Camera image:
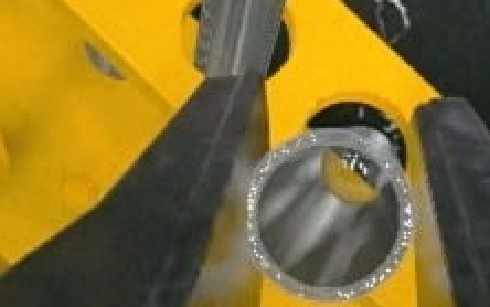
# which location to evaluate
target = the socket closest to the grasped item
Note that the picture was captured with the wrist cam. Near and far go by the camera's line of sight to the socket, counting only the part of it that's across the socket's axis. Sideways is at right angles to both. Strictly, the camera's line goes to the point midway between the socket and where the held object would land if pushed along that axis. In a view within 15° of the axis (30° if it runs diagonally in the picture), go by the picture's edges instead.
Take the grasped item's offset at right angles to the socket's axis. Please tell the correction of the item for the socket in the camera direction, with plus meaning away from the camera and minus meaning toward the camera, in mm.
+5 mm
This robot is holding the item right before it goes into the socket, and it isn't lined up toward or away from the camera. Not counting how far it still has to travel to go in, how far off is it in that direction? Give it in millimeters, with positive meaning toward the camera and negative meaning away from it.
+5 mm
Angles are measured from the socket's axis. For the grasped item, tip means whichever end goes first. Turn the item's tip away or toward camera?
toward
